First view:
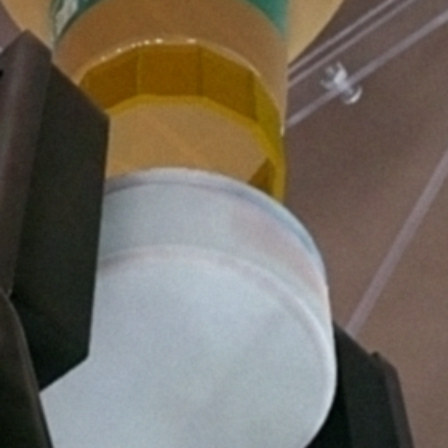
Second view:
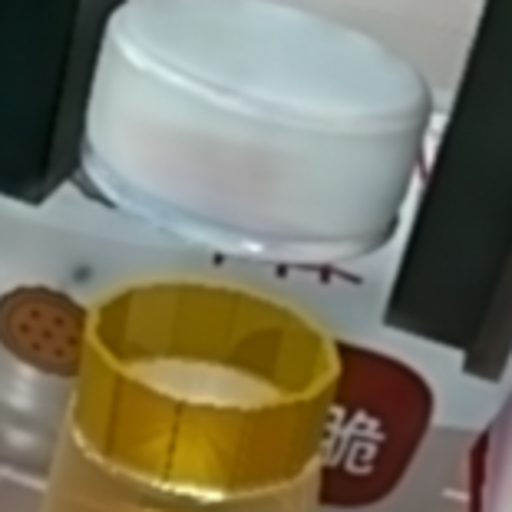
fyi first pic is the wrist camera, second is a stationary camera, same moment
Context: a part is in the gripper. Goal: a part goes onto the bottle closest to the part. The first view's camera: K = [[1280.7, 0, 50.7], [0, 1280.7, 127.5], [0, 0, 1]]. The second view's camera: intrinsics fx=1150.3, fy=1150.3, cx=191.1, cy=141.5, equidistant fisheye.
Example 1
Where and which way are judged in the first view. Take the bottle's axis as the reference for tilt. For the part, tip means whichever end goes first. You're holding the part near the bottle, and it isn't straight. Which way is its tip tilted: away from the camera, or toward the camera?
away

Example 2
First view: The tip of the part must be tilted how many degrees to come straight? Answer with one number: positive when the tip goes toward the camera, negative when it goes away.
+6°
